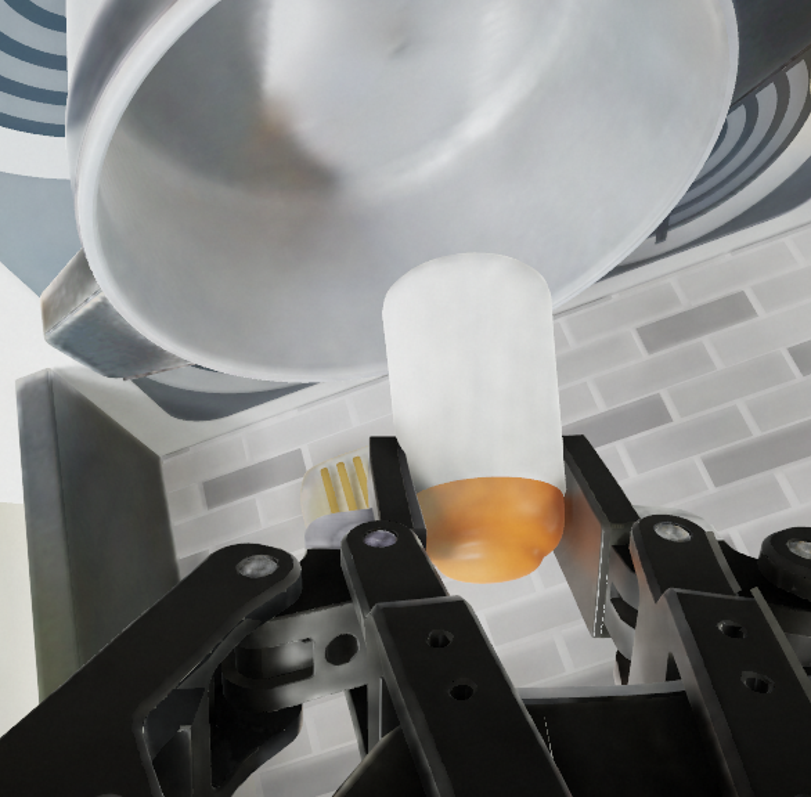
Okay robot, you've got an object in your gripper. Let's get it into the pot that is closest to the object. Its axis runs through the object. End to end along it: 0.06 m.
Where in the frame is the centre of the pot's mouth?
(419, 208)

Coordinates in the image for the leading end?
(464, 294)

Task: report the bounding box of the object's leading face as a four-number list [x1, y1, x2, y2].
[385, 248, 544, 334]

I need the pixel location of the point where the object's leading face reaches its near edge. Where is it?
(448, 250)

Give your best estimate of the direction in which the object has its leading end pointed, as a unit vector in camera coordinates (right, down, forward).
[-0.03, -0.90, 0.44]

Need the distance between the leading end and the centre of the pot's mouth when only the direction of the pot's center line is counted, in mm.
8 mm

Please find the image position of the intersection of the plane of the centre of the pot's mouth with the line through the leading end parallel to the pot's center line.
(453, 266)

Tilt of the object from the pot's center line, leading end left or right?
Right

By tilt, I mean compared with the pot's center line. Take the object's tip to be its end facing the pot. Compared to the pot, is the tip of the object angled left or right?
Right.

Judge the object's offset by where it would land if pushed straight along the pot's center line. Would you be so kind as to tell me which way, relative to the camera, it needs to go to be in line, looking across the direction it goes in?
Toward the camera

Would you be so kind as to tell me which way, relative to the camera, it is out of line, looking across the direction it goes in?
Away from the camera

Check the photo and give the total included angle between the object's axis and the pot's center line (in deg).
14 deg
